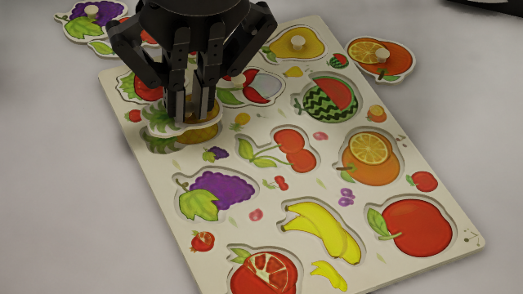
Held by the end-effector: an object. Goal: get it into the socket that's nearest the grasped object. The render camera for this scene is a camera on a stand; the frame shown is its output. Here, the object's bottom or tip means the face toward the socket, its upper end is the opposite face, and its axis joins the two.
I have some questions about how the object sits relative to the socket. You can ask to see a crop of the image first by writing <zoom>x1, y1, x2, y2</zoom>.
<zoom>100, 60, 270, 230</zoom>
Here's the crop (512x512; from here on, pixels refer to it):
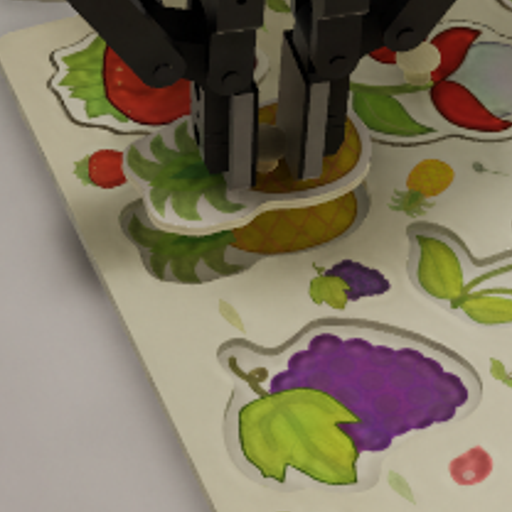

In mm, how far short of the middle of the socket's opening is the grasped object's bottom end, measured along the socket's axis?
20 mm

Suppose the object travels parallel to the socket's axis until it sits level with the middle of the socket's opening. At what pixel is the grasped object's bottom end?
(252, 215)

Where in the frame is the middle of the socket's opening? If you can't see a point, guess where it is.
(249, 215)

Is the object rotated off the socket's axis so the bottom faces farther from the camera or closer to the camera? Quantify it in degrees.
5° farther

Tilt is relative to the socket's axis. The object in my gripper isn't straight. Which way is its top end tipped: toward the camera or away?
Toward the camera.

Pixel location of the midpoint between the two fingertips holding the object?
(266, 143)

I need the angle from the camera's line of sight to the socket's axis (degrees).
43

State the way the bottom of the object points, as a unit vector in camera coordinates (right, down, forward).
[-0.13, 0.62, 0.78]

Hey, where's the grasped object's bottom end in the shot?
(250, 163)

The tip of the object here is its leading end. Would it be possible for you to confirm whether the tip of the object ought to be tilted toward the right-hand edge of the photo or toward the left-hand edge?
It ought to be tilted toward the right-hand edge.

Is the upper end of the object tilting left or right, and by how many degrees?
Right, 5 degrees
